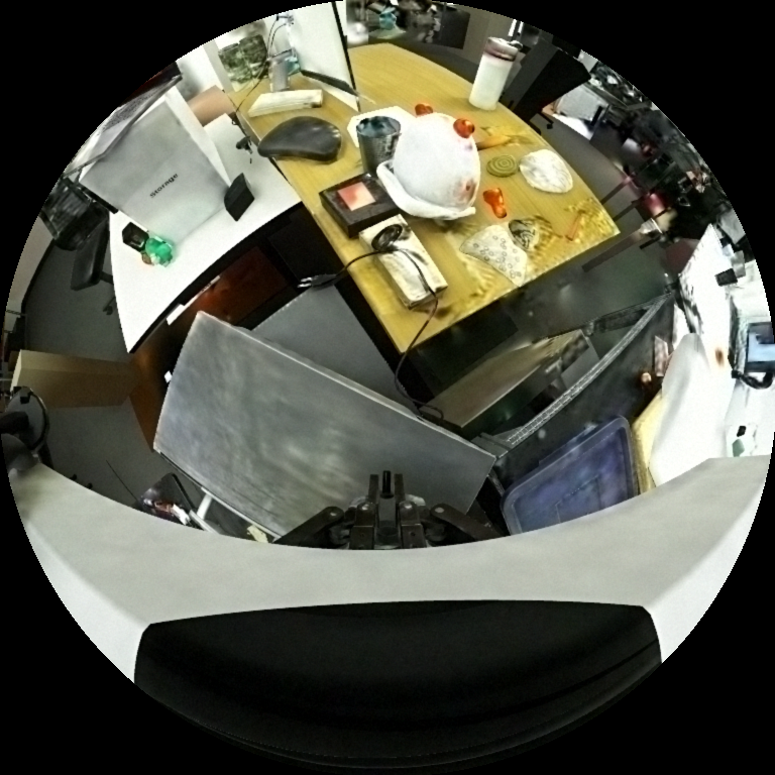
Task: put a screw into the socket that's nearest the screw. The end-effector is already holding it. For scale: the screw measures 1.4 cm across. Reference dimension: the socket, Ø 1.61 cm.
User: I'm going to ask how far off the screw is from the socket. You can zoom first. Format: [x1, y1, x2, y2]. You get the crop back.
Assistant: [310, 470, 420, 580]
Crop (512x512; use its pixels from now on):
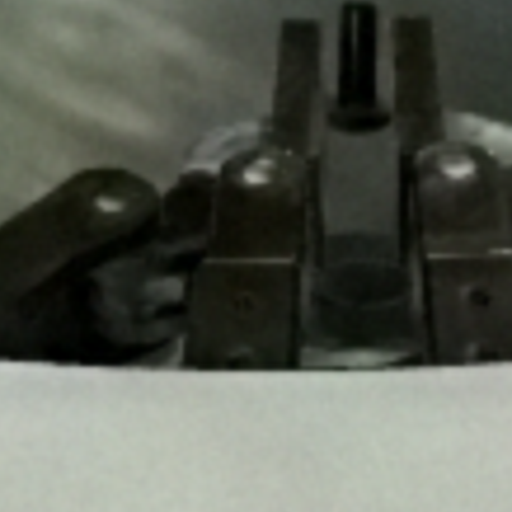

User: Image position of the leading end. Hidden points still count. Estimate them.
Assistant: (355, 130)

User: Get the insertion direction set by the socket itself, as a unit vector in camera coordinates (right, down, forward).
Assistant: [-0.02, 1.00, -0.02]

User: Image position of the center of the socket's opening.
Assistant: (366, 282)

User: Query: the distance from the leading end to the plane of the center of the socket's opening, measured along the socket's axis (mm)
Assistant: 34

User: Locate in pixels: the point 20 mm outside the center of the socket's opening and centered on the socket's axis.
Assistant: (368, 184)

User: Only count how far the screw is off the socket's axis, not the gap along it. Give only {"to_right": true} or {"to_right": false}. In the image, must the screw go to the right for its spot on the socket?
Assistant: {"to_right": true}

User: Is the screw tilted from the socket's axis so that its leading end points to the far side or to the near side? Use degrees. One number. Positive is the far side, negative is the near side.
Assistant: -6

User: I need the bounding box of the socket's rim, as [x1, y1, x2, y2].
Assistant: [321, 261, 411, 304]

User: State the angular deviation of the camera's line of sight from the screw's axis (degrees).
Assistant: 73

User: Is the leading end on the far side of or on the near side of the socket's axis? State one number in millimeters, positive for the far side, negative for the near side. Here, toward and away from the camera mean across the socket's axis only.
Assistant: -10

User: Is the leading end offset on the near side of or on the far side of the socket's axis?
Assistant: Near side

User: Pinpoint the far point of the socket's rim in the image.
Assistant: (366, 261)

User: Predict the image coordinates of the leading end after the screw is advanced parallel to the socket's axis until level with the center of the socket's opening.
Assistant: (353, 308)

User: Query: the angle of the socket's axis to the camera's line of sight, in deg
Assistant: 60

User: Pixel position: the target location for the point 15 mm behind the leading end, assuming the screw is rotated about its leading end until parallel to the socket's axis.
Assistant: (357, 45)

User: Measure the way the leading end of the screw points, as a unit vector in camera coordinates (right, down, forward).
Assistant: [-0.02, 0.99, -0.12]
